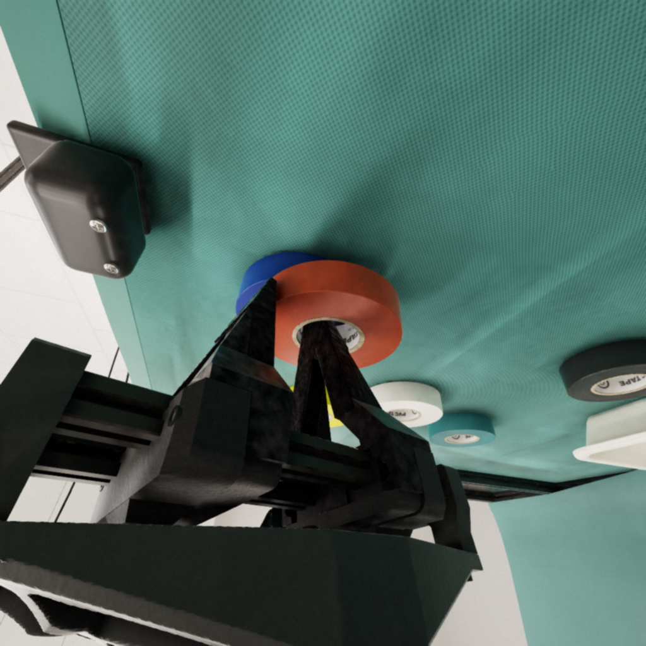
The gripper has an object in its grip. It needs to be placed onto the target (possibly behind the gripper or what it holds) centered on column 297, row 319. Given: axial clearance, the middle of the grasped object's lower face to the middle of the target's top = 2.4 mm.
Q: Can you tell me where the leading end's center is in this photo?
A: [329, 309]

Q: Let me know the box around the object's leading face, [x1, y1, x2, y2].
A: [260, 259, 399, 345]

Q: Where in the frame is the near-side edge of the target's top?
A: [298, 277]

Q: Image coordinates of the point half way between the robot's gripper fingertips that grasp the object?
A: [287, 303]

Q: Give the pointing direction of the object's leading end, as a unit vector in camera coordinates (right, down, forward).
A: [0.05, -0.82, 0.57]

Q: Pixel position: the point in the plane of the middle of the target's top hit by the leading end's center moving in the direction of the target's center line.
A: [329, 306]

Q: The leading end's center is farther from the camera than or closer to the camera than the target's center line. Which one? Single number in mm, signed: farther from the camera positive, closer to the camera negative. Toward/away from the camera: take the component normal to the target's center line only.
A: -16.1

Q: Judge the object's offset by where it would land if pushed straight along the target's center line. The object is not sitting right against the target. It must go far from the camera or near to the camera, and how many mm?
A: Far from the camera, by 16.1 mm.

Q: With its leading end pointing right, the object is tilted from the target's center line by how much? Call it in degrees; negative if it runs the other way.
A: -0.6

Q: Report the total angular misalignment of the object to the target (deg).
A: 0.6°
